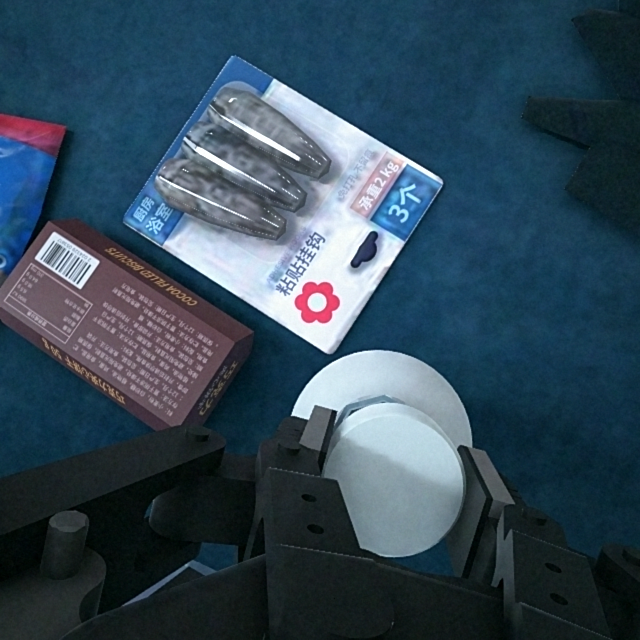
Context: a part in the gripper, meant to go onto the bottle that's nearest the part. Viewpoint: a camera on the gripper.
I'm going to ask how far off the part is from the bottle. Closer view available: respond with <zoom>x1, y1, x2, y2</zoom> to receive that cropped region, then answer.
<zoom>290, 330, 550, 590</zoom>
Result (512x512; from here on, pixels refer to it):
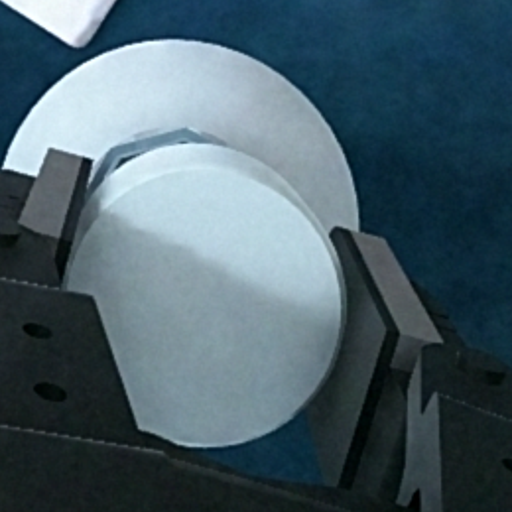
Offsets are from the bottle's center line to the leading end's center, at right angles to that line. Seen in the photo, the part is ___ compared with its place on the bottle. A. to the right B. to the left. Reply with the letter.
A
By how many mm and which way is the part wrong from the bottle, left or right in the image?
2.7 mm right
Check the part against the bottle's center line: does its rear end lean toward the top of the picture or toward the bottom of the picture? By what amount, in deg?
9° down
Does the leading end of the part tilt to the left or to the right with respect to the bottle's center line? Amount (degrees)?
1° left
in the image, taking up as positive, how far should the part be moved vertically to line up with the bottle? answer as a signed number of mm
+5.3 mm
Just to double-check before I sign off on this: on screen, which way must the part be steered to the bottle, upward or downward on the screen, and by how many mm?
Upward, 5.3 mm
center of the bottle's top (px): (174, 231)
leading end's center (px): (195, 272)
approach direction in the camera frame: [0.10, 0.18, 0.98]
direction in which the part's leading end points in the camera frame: [0.07, 0.03, 1.00]
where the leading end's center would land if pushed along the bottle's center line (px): (194, 269)
